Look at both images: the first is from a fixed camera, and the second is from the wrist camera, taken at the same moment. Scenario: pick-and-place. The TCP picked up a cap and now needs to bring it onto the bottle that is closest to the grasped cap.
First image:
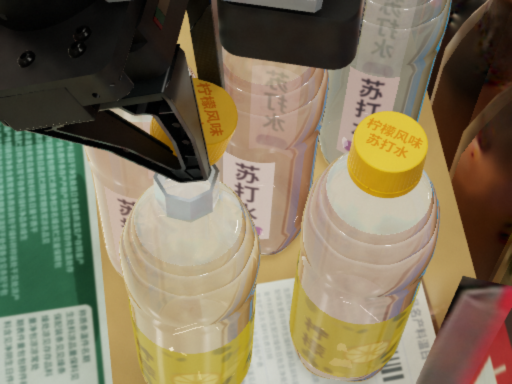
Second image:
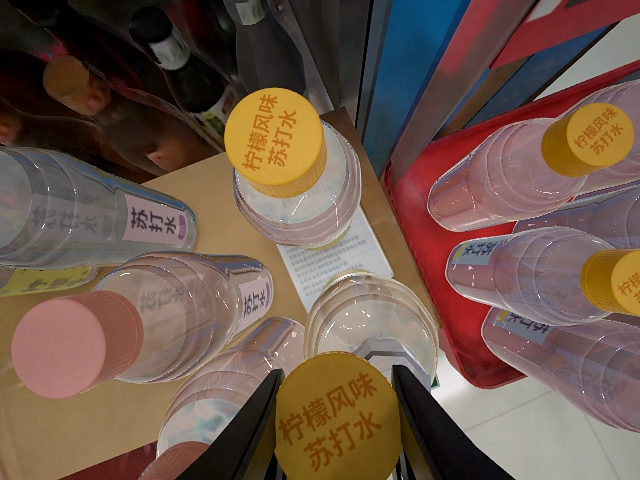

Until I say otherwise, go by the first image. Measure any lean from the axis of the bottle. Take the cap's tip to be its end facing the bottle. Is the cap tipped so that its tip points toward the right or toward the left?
Its tip points toward the left.

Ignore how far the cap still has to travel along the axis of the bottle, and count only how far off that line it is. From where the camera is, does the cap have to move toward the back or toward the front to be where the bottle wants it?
front

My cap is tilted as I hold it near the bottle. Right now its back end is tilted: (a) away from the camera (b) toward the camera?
b

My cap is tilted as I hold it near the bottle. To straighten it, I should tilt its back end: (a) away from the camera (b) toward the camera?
a

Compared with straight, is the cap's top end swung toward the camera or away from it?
The top end is swung toward the camera.

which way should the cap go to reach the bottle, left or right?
left
